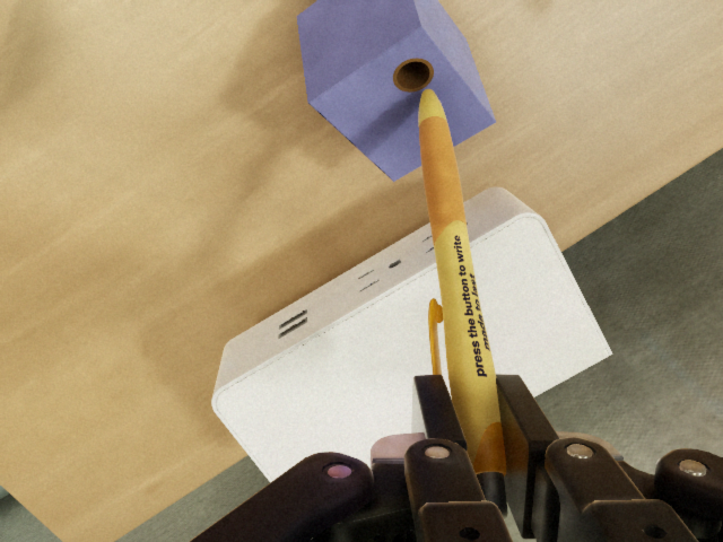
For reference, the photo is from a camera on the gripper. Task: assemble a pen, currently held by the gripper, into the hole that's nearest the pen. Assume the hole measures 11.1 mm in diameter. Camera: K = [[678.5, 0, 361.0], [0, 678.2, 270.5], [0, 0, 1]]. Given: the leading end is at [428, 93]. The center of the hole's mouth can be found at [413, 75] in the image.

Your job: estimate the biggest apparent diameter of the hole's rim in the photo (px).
34 px

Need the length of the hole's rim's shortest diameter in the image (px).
26 px

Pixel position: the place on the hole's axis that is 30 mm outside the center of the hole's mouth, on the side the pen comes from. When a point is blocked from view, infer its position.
[430, 138]

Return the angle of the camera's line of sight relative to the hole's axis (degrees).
40.2°

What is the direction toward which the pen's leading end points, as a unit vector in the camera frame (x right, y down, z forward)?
[-0.05, -0.82, 0.57]

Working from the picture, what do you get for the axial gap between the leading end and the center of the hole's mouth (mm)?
3 mm

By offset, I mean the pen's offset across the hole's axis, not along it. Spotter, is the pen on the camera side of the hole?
No

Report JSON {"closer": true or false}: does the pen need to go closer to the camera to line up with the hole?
{"closer": true}

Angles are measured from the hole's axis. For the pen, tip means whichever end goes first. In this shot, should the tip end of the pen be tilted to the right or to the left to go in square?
It should be tilted to the left.

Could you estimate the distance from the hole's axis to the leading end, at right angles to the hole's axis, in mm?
7 mm
